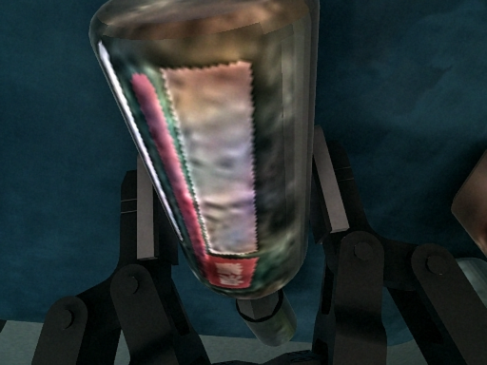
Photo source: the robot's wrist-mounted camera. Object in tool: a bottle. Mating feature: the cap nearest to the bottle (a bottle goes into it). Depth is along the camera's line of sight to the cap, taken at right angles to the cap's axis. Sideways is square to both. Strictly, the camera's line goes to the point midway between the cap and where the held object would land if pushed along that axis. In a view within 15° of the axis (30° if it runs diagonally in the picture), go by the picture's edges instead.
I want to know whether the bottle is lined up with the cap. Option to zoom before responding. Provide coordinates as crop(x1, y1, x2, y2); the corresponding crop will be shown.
crop(140, 175, 330, 365)
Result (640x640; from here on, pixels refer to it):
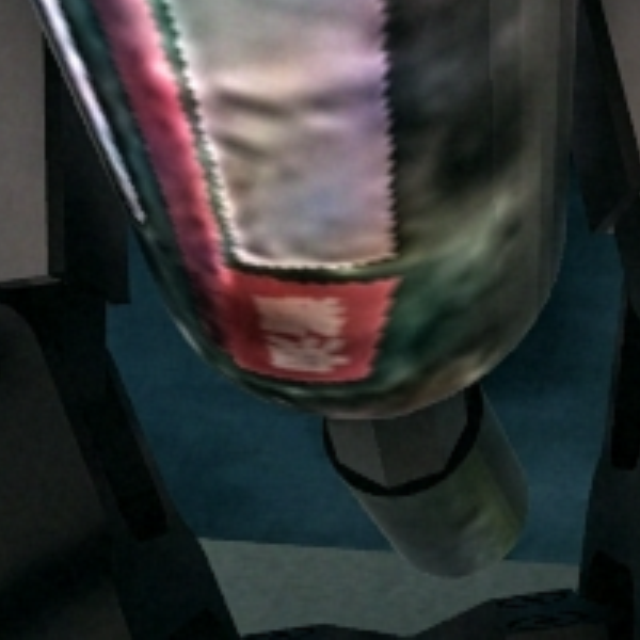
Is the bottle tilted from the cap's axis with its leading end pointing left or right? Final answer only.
Left
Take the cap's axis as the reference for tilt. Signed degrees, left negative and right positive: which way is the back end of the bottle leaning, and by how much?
+10.0°
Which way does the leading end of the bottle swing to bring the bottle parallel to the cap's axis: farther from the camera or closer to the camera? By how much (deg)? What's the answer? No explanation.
9.1° closer
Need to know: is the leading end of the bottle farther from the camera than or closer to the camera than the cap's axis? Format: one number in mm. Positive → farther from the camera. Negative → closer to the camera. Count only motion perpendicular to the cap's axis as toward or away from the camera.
-3.4
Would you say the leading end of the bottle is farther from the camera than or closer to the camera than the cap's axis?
Closer
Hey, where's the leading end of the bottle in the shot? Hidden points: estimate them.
(395,416)
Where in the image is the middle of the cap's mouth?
(400,413)
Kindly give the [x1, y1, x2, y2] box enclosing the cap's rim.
[332, 347, 471, 485]
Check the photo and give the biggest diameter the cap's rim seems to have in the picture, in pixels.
148
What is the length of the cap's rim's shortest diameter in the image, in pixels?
128
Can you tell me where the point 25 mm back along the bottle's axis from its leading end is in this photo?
(380,335)
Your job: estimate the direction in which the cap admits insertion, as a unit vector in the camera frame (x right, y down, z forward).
[0.34, 0.71, 0.61]
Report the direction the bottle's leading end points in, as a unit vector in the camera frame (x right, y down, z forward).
[0.11, 0.71, 0.69]
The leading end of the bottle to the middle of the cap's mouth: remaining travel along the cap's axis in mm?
5.5 mm
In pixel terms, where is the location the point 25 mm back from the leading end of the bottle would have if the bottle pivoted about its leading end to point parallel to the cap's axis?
(341,331)
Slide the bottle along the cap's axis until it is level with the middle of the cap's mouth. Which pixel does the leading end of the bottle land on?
(405,432)
